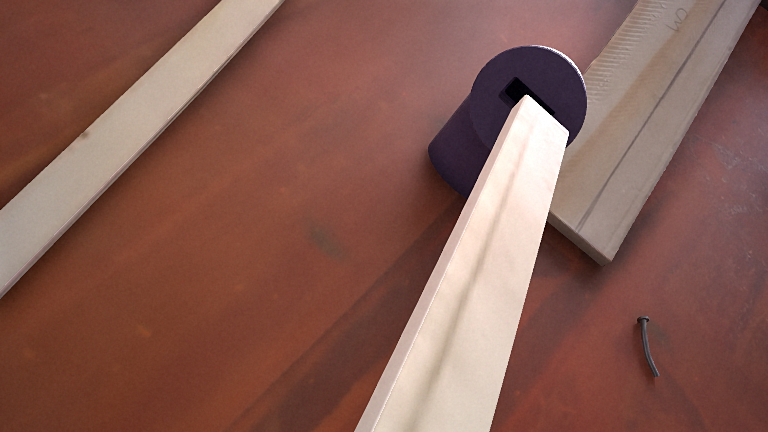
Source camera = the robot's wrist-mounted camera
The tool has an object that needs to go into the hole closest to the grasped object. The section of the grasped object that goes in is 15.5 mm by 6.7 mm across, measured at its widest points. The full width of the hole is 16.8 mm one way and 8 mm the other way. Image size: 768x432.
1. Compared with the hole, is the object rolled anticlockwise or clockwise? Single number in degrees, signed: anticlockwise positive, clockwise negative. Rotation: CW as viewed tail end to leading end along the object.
-0.7
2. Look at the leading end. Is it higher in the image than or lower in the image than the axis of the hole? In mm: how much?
2.2 mm lower
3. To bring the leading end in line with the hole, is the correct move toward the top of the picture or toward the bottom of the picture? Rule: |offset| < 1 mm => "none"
Up
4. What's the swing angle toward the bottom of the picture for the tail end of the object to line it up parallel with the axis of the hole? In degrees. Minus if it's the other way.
-11.8
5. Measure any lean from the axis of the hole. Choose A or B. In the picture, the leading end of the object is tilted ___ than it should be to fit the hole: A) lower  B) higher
B
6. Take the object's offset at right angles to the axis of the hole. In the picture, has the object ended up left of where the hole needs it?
No
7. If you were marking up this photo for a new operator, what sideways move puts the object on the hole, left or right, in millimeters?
Left, 5.1 mm
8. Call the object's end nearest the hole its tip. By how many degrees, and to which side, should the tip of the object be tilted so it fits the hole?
3.0° to the left
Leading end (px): (540, 120)
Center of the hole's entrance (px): (526, 105)
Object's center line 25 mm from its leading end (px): (528, 152)
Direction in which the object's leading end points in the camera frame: [0.29, -0.40, 0.87]
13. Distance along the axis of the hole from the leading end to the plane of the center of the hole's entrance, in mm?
Can't tell exactly when looking along the axis: probably 9 to 33 mm. A look from the side would help.
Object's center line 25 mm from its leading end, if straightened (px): (535, 131)
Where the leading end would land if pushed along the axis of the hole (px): (544, 113)
